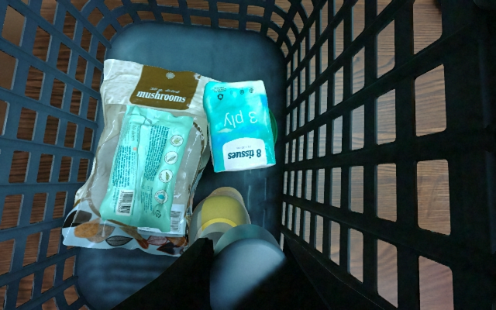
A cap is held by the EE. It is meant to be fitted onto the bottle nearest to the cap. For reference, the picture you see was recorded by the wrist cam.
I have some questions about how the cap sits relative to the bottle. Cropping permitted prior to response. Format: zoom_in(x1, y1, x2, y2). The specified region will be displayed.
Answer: zoom_in(180, 150, 340, 310)
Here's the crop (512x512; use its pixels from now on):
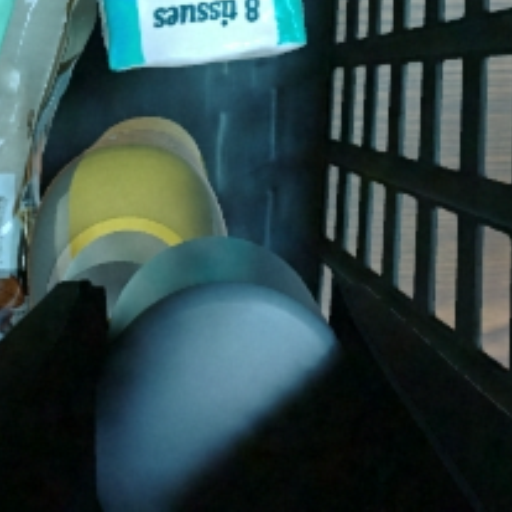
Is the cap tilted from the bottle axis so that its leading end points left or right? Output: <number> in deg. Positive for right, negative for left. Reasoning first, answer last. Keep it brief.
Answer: Leading end at (215, 350)
20 mm back along its center line: (223, 410)
If it were straight, that would be at (225, 413)
The difference has a component of 2.3 px left
At about 8.47 px/mm, that's 2.3 / 8.47 = 0.3 mm
Its rear end leans asin(0.3 / 20) = 1° that way, so its leading end points right
Answer: 1
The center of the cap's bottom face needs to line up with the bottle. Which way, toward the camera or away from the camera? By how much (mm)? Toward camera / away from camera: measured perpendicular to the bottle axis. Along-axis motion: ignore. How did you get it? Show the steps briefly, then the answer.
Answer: Leading end at (215, 350), bottle at (116, 341)
Gap along the axis ≈ 18.9 mm
Pushed straight on, it lands at (209, 309)
Its miss has a component of 33.8 px toward the camera
Scale that way ≈ 6.09 px/mm
Offset = 33.8 / 6.09 = 5.6 mm
Answer: 5.6 mm away
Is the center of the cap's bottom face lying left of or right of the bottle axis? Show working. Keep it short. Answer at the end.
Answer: Leading end at (215, 350), bottle at (116, 341)
Gap along the axis ≈ 18.9 mm
Pushed straight on, it lands at (209, 309)
Its miss has a component of 91.1 px right
Scale that way ≈ 5.82 px/mm
Offset = 91.1 / 5.82 = 15.7 mm
Answer: Right
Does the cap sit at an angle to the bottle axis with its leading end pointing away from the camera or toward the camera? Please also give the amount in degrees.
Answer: 1° away
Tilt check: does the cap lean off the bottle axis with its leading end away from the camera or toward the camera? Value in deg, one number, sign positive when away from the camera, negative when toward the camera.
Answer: 1
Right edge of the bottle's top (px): (194, 342)
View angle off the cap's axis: 19°
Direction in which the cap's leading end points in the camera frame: [-0.05, 0.12, 0.99]
